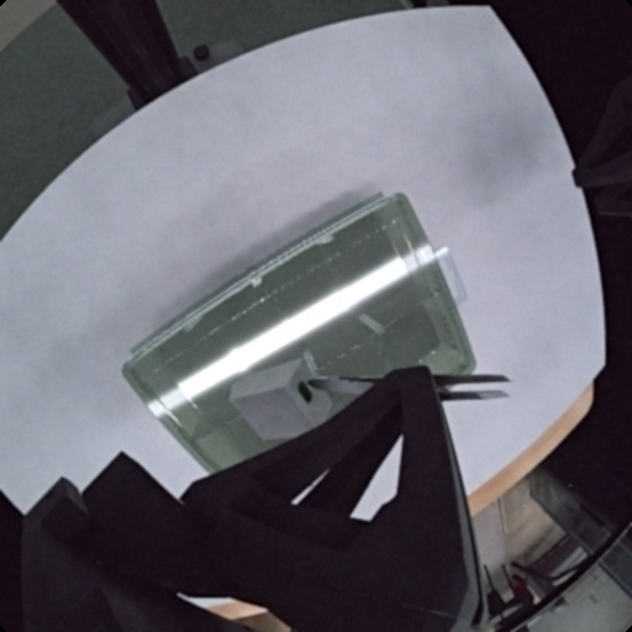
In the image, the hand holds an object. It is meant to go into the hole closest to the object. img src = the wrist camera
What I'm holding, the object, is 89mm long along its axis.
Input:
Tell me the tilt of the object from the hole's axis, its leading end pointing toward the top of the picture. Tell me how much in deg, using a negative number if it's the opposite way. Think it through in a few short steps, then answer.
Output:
Leading end at (308, 382)
50 mm back along its center line: (400, 386)
If it were straight, that would be at (410, 353)
The difference has a component of 27.5 px toward the bottom of the picture
At about 2.68 px/mm, that's 27.5 / 2.68 = 10.3 mm
Its back end leans asin(10.3 / 50) = 12° that way, so its leading end points toward the top of the picture
Answer: 12
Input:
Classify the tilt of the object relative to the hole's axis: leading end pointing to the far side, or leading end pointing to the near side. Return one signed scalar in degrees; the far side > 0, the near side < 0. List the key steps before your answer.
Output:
If it were straight, the object would be seen about 56° from end-on
It's seen about 40° from end-on
Its back end leans 56 - 40 = 16° to the near side, so its leading end points to the far side
Answer: 16
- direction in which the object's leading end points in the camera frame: [-0.66, 0.13, 0.74]
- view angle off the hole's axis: 55°
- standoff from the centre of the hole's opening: 3.1 mm
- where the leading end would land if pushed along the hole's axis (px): (302, 384)
